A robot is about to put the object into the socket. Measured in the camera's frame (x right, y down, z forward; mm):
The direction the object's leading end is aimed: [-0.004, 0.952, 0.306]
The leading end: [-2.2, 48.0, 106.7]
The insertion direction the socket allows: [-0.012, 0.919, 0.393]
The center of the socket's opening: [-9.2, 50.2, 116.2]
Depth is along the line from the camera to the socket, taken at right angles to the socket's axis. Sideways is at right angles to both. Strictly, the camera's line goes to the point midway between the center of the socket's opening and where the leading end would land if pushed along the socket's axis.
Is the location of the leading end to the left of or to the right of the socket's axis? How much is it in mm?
6.5 mm right
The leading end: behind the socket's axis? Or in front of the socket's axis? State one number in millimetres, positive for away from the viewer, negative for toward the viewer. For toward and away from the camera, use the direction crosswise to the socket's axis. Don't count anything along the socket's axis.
-8.2
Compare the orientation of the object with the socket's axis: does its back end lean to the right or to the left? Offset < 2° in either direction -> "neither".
neither
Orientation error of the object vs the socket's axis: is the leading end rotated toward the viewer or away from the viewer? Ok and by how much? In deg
5° toward
